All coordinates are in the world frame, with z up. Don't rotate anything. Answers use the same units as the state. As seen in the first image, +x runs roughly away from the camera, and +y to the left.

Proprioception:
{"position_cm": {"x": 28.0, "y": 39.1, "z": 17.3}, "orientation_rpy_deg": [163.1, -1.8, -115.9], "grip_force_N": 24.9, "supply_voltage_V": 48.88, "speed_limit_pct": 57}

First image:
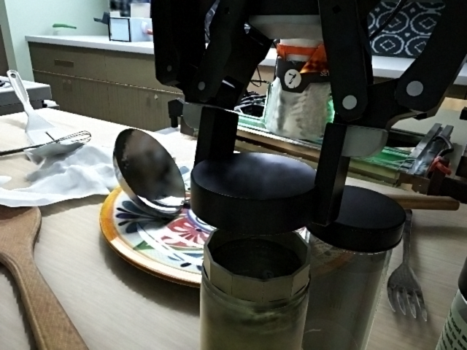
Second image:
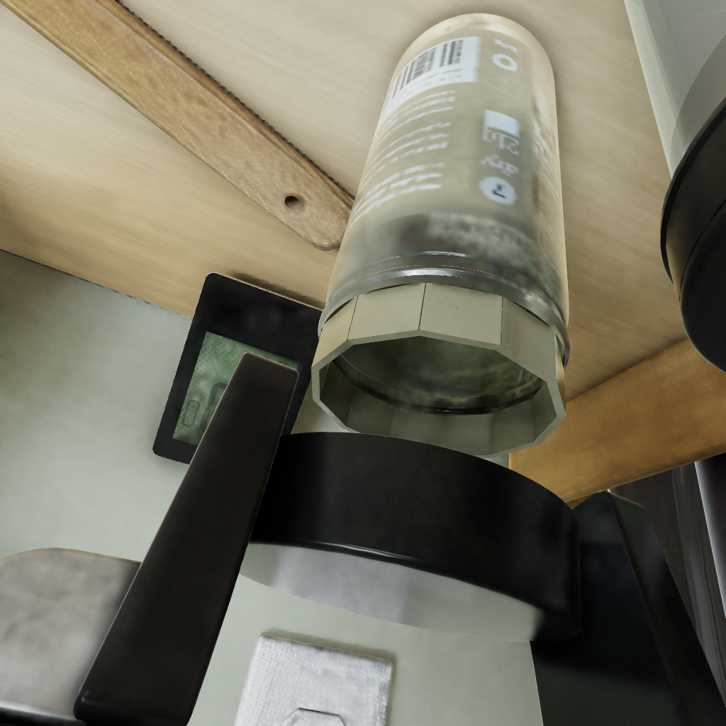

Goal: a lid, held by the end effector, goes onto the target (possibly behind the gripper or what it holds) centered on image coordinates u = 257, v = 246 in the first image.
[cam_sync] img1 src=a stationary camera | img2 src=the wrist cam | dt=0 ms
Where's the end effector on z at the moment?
17.3

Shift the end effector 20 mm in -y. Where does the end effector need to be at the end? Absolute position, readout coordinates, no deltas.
{"x": 28.0, "y": 37.1, "z": 17.3}
